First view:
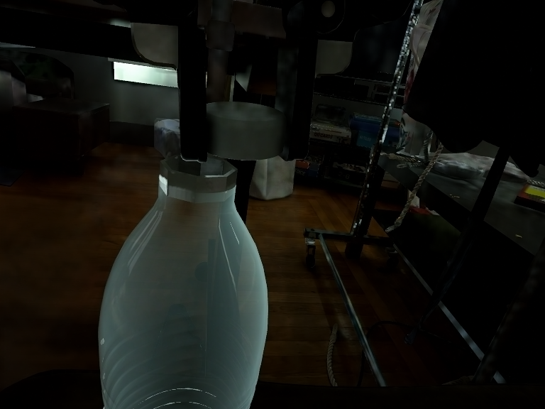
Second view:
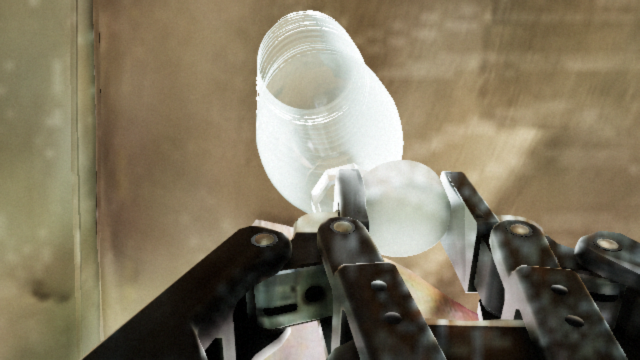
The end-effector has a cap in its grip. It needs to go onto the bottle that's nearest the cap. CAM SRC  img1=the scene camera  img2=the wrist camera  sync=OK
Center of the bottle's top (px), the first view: (199, 164)
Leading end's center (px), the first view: (240, 145)
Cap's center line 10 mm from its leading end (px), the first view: (242, 116)
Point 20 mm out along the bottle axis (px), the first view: (203, 101)
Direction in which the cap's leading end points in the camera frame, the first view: [-0.10, 0.88, 0.46]
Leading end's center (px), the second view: (397, 199)
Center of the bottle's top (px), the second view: (350, 207)
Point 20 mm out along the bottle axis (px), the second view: (359, 241)
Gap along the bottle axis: 6.1 mm
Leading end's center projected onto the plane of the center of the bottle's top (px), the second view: (393, 190)
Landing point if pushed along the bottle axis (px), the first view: (239, 162)

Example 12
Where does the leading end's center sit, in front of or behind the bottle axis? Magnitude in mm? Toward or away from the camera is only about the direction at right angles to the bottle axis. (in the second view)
0.5 mm in front

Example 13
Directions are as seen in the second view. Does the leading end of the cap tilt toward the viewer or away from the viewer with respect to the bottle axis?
Toward

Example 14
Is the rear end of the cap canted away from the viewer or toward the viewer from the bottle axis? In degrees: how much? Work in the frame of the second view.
3° away

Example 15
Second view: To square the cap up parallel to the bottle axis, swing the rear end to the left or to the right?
Right

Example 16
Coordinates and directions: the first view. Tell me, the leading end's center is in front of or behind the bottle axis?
Behind

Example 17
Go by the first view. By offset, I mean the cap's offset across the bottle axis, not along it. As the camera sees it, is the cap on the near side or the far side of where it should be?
the far side

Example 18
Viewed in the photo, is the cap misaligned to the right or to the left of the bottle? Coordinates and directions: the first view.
Right

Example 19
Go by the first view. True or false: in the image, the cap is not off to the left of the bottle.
True
